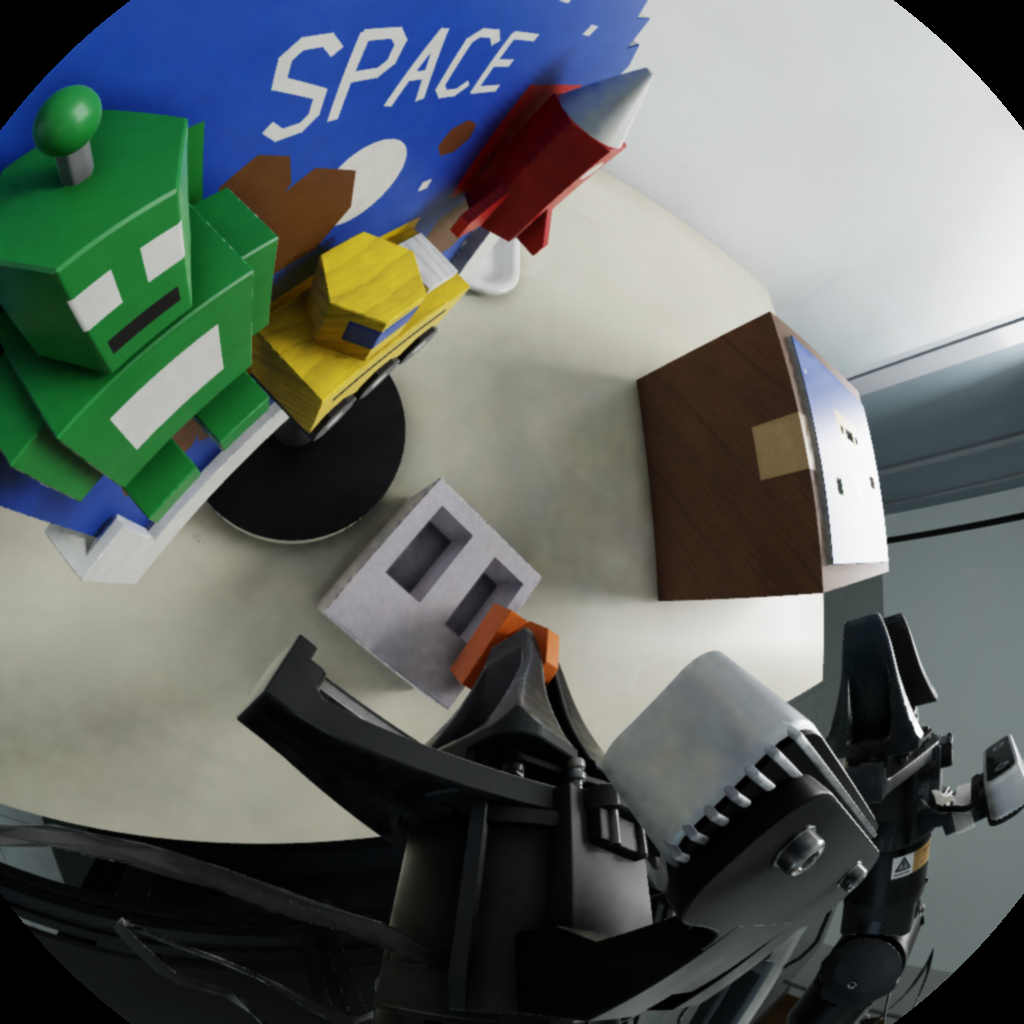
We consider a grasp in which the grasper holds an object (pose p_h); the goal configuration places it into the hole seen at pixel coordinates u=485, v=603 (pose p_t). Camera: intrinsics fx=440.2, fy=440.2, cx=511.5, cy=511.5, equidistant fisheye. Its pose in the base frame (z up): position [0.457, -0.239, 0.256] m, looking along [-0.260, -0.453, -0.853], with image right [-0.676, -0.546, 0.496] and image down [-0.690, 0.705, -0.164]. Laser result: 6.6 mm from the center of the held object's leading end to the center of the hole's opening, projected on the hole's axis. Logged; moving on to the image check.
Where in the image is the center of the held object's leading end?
x=485, y=645
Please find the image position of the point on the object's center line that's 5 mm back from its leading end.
x=489, y=648
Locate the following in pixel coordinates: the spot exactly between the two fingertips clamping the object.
x=522, y=650
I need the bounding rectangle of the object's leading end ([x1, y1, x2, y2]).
[448, 602, 521, 686]
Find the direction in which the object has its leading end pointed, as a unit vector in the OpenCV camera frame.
[-0.40, 0.03, 0.92]
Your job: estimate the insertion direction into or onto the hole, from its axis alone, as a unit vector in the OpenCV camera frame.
[-0.50, 0.16, 0.85]
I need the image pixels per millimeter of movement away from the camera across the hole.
1.8
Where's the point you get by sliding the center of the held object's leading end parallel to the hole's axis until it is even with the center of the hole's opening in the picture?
x=479, y=644
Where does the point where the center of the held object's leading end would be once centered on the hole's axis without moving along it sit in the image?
x=491, y=603
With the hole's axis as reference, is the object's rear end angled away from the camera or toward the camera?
toward
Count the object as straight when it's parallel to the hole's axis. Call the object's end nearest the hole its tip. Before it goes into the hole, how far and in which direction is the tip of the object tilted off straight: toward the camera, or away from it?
5° away from the camera
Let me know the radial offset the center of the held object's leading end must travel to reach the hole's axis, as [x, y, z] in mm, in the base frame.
[10.6, -18.2, 0.0]
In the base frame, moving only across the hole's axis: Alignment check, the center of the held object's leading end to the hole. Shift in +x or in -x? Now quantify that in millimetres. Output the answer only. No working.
+x, 11 mm
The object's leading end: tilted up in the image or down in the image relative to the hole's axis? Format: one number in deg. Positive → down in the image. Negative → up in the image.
-9
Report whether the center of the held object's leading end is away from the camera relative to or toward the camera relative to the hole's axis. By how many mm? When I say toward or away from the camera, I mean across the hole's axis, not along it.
0 mm
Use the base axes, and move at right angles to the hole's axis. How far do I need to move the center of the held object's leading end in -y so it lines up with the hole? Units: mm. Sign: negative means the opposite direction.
18
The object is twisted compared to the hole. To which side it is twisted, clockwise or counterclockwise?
Counterclockwise
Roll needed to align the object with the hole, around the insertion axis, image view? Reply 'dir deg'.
cw 7
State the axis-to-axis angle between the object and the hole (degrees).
10°
